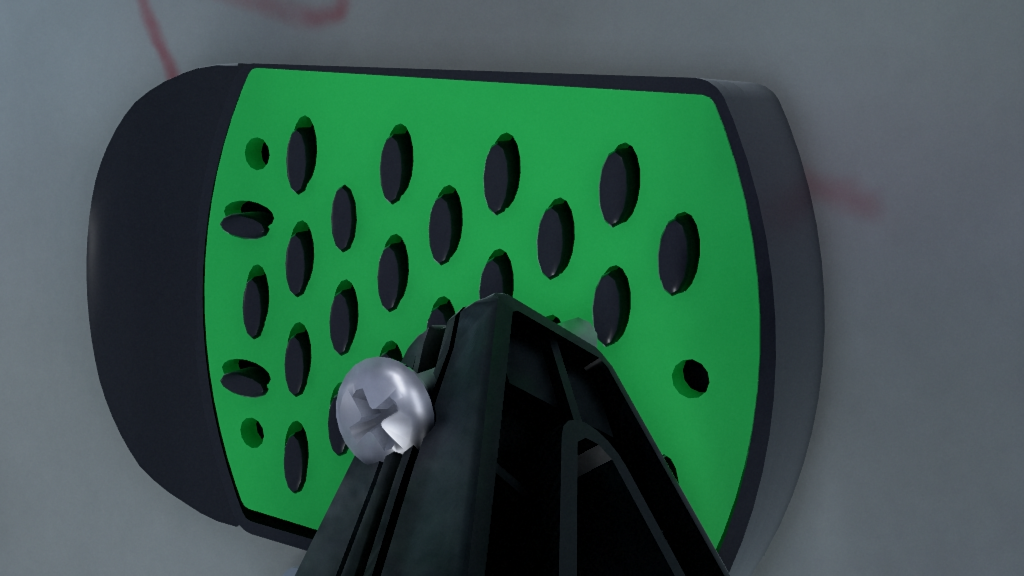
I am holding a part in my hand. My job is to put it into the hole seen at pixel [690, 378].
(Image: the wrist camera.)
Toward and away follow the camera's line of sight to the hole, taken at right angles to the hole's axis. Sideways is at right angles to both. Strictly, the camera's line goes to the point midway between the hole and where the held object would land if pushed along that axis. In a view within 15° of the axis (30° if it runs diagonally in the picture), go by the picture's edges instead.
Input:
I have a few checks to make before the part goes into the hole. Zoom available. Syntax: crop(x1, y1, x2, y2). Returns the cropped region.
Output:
crop(370, 70, 760, 460)
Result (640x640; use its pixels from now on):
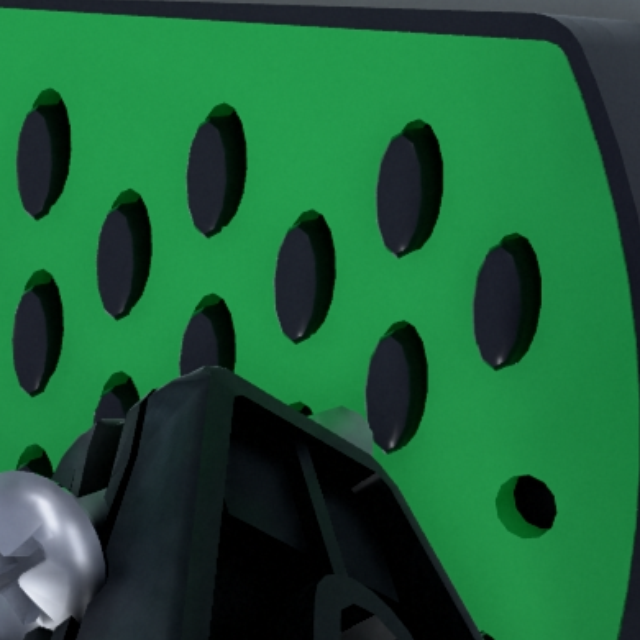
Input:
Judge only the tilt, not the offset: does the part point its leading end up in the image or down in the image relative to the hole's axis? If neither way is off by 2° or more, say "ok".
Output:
ok
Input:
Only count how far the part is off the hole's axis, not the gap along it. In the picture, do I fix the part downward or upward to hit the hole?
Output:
Fix it downward in the picture.
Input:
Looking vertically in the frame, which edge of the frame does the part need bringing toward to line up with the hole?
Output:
The bottom edge
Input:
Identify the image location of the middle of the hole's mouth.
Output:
(526, 506)
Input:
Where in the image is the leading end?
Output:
(341, 441)
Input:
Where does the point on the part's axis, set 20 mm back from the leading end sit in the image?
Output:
(147, 517)
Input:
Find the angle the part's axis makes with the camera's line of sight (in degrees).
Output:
28
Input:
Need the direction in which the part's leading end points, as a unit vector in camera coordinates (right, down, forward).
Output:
[0.49, -0.14, 0.86]
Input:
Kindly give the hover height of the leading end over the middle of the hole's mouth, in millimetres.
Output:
25.6
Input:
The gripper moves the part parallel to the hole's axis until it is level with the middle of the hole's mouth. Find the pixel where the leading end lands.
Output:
(518, 378)
